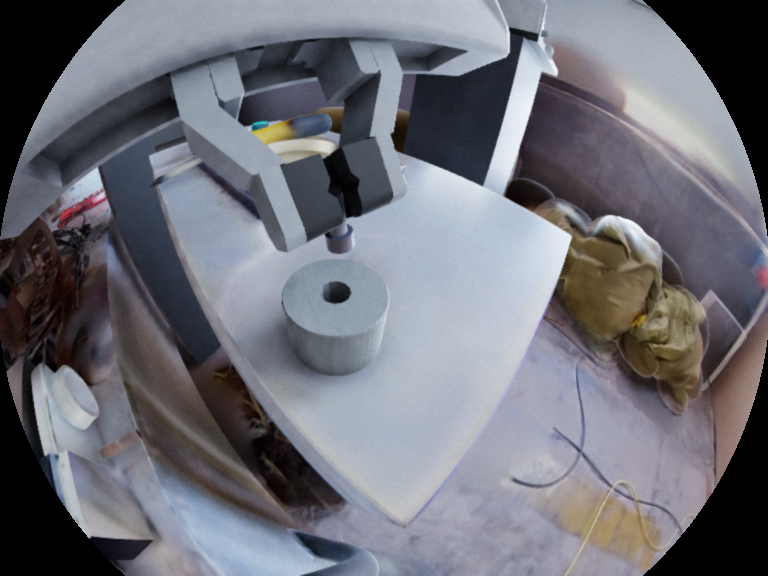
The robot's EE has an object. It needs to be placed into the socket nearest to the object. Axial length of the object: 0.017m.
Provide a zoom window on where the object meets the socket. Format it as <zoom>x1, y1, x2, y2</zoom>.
<zoom>250, 130, 420, 300</zoom>
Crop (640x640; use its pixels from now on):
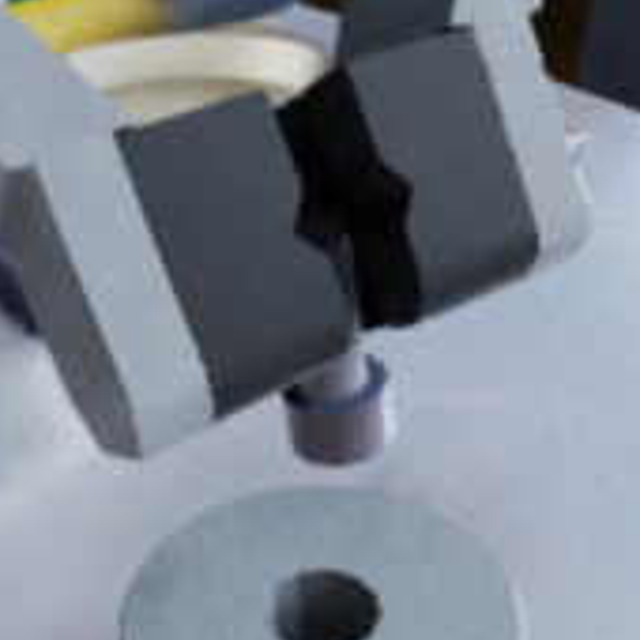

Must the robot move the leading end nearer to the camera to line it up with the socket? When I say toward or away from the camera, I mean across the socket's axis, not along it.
yes

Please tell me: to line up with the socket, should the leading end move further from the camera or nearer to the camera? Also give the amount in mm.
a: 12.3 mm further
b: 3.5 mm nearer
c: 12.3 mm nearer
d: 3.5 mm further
b

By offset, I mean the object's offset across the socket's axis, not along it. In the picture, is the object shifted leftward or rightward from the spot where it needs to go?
It's shifted rightward.

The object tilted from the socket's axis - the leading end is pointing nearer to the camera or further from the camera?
further

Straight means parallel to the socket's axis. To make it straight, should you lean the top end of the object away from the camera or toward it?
away

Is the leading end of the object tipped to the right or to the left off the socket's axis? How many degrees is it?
8.9° right

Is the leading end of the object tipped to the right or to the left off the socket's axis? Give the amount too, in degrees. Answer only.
8.9° right

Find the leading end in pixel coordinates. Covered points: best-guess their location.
(341, 433)

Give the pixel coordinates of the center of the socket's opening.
(322, 610)

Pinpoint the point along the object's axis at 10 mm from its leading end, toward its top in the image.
(324, 320)

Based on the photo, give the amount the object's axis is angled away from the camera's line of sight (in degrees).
52.6

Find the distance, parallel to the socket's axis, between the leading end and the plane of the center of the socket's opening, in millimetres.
15.4 mm

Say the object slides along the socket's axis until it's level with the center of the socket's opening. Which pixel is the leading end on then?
(337, 580)

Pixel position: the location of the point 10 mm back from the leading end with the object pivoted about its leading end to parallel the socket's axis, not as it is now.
(346, 316)
